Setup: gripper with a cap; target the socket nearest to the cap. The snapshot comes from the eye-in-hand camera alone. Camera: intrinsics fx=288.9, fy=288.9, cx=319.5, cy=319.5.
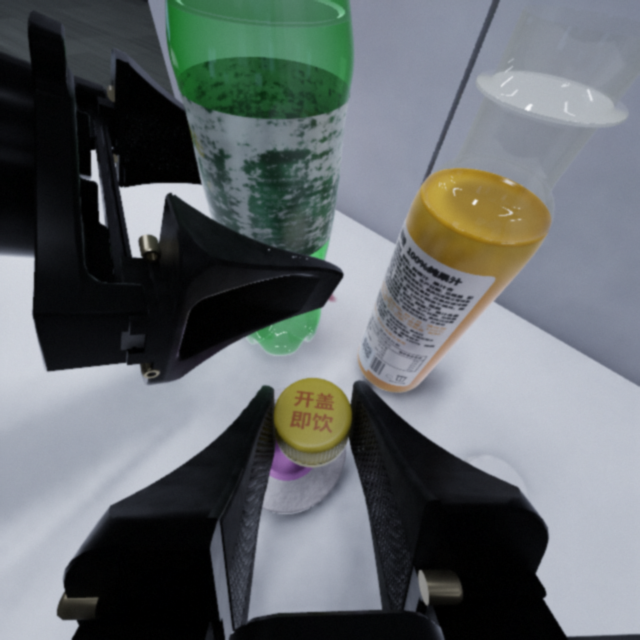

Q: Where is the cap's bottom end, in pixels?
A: (312, 428)
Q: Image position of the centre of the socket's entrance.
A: (288, 443)
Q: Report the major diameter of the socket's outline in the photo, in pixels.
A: 59 px
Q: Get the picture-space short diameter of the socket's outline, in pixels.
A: 55 px
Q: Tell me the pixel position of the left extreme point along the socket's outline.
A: (260, 442)
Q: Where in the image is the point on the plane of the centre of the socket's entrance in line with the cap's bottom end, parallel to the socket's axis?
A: (307, 454)
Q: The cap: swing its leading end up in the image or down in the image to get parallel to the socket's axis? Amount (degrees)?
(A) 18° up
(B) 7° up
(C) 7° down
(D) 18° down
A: B
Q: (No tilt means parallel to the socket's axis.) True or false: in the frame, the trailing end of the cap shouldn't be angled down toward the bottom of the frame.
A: False
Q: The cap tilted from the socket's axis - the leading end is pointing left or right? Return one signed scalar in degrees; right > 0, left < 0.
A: 2
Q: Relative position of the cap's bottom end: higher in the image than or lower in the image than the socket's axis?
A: Lower
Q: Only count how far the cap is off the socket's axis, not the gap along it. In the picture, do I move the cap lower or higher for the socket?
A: Move it higher in the picture.
